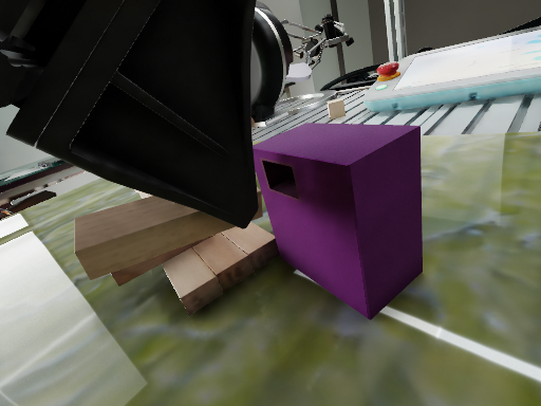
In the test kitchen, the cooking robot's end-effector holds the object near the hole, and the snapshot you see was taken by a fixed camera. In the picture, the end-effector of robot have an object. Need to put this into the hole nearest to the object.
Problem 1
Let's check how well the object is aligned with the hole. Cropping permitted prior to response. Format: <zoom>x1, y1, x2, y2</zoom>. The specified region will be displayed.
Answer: <zoom>50, 90, 360, 400</zoom>
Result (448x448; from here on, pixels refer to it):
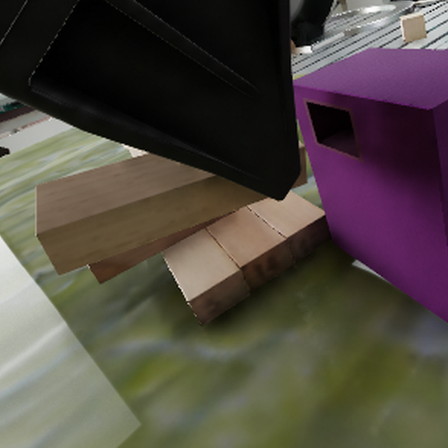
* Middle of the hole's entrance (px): [331, 128]
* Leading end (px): [290, 149]
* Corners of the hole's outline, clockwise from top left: [306, 101], [348, 111], [359, 158], [317, 142]
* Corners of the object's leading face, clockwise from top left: [273, 117], [305, 145], [308, 183], [276, 152]
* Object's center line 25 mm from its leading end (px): [221, 171]
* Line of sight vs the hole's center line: 62 deg
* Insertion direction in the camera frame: [0.80, -0.43, 0.41]
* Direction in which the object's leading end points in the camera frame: [0.86, -0.30, 0.41]
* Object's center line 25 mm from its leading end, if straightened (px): [225, 182]
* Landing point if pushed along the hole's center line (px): [331, 128]
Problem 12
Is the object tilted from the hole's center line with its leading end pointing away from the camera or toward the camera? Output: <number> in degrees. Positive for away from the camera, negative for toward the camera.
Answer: -1
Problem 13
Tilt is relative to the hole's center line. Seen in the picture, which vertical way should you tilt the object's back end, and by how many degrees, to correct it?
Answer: Down, 8°
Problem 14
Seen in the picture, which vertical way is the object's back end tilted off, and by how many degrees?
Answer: Up, 8°
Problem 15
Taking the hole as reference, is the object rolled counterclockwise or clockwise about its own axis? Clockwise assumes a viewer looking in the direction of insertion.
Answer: Clockwise
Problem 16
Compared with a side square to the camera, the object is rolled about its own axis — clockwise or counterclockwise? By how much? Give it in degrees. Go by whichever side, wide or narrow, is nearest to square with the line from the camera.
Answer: 34 deg clockwise
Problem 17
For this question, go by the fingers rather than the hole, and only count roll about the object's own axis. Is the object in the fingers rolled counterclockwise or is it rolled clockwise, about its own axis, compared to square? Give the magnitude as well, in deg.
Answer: 6 deg clockwise
